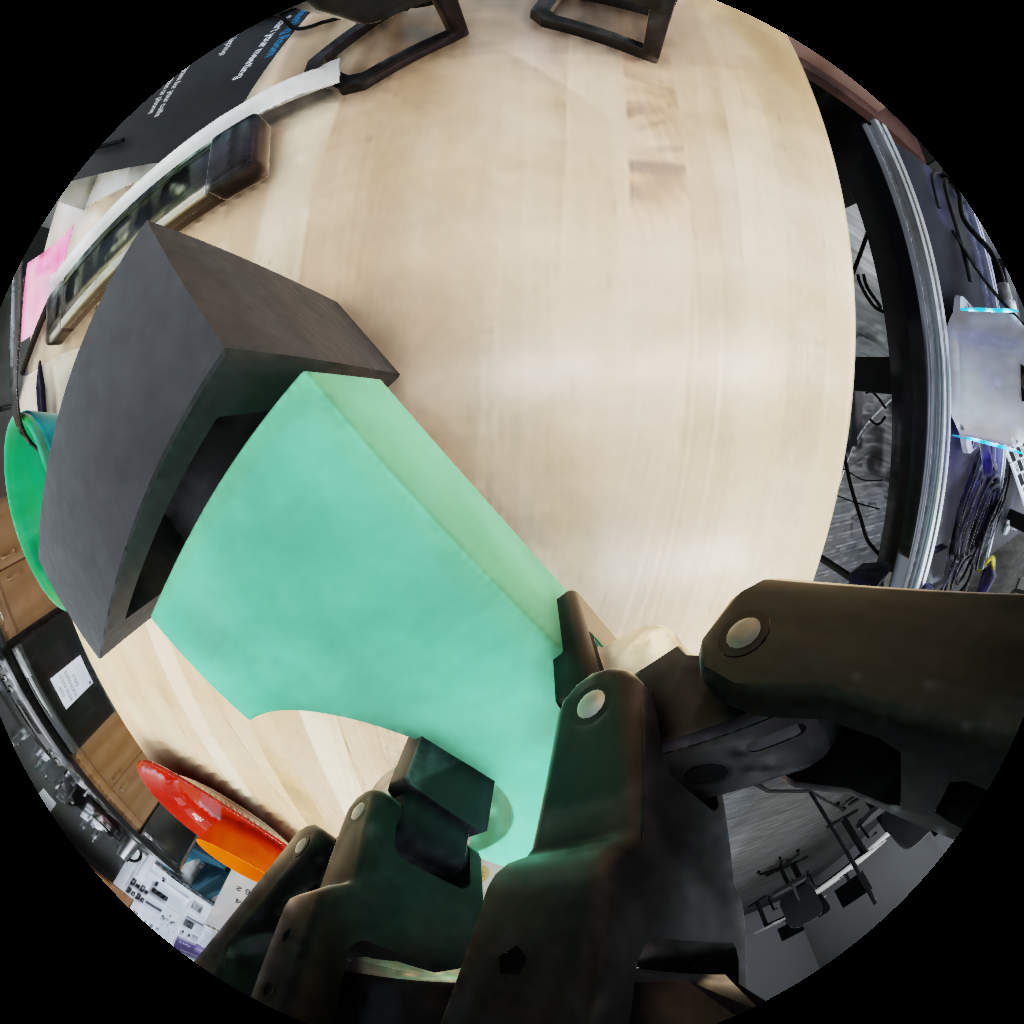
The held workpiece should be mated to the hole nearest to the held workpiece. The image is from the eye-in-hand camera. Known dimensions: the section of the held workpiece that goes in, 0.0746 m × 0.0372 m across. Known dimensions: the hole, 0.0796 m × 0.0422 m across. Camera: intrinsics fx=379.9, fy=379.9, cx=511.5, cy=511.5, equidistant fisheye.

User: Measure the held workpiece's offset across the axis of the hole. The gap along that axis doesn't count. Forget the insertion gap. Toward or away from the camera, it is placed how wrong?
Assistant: Too much toward the camera

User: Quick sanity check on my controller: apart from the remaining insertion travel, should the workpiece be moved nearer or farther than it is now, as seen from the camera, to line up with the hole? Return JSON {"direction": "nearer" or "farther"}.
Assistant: {"direction": "farther"}

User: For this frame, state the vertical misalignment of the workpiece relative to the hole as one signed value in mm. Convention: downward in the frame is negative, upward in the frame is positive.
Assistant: +11.5 mm

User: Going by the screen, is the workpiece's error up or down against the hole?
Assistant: The error is up on the screen.
